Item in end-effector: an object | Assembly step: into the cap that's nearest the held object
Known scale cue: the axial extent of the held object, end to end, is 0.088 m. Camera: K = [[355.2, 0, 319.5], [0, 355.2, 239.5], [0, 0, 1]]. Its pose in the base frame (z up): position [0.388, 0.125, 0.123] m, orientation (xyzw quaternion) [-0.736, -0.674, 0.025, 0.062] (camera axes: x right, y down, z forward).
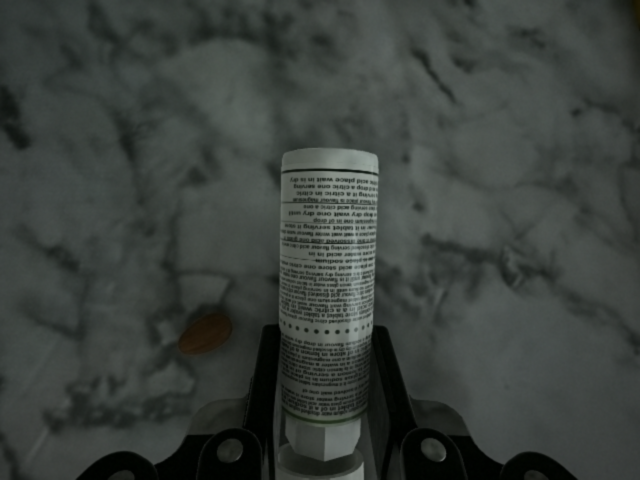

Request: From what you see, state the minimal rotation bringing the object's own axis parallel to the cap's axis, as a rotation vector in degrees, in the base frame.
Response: [-2, -14, 0]

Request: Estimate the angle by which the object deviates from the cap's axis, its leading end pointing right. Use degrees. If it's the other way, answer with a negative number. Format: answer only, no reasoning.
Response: -1

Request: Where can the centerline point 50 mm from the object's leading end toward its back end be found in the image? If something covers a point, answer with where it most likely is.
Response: [326, 281]

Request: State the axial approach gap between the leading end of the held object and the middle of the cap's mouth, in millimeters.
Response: 6 mm

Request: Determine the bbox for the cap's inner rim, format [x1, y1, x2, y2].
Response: [277, 440, 357, 475]

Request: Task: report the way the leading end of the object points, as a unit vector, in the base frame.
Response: [0.97, -0.10, -0.21]

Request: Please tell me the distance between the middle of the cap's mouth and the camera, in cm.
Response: 13.1 cm

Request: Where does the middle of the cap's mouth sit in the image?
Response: [317, 456]

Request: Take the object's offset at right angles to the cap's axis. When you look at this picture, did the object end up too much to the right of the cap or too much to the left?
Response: right

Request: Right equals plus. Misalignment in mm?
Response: 2 mm

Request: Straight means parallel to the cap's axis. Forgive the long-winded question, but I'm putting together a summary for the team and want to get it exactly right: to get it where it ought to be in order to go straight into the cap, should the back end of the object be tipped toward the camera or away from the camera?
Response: Away

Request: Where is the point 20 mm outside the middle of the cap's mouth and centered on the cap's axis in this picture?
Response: [318, 389]

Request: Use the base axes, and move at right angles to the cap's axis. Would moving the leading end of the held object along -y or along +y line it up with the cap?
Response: -y

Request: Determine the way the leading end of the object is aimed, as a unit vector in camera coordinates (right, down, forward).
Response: [-0.02, 1.00, 0.09]

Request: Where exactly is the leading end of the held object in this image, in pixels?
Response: [322, 435]

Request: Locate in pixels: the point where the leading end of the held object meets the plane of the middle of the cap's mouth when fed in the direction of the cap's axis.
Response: [322, 455]

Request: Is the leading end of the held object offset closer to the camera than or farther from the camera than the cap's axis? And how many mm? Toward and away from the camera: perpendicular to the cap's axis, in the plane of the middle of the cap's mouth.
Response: 0 mm

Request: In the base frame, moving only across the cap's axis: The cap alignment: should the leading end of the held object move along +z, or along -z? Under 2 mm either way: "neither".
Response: neither

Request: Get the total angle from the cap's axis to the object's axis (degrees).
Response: 14 deg
